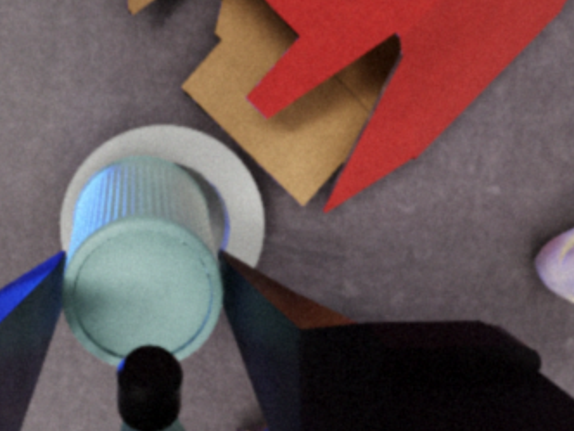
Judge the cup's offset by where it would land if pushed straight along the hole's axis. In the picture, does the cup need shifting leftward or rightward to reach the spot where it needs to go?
It needs shifting rightward.

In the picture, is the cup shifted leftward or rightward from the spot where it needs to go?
It's shifted leftward.

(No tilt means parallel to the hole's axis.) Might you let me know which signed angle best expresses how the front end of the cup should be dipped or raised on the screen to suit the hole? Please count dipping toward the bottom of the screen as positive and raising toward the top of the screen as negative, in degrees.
+3.7°

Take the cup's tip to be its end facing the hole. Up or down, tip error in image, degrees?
Up 3.7°

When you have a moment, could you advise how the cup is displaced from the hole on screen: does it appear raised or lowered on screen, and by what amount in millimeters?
Raised, 4.9 mm
